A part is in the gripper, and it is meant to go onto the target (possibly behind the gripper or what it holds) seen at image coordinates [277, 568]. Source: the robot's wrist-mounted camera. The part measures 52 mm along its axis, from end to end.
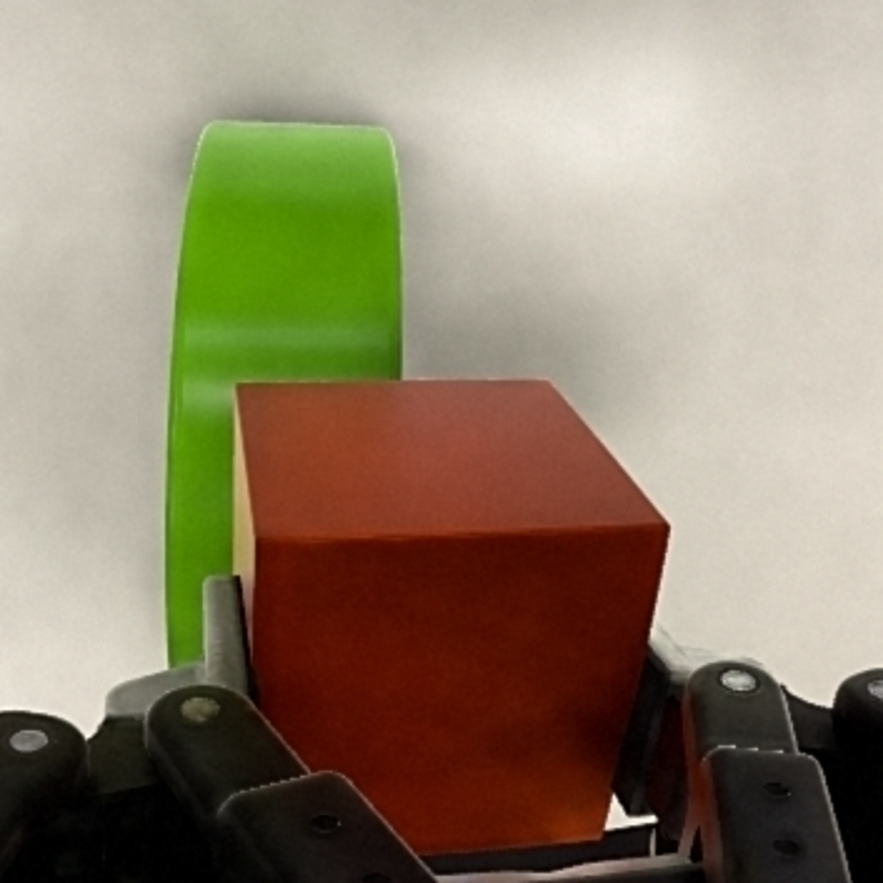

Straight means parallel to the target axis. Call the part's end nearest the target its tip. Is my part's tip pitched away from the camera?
No.
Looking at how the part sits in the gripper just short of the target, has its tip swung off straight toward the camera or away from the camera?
Its tip has swung 2.9° toward the camera.
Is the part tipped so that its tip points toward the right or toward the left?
Its tip points toward the left.
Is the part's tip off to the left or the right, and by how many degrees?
The left, 6.5°
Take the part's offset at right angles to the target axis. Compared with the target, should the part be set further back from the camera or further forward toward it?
Further back
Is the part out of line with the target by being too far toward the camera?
Yes
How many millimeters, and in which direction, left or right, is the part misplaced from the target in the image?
18.7 mm, right
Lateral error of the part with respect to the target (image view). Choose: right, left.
Right
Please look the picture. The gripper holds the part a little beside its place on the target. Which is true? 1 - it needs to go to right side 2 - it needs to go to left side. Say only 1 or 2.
2
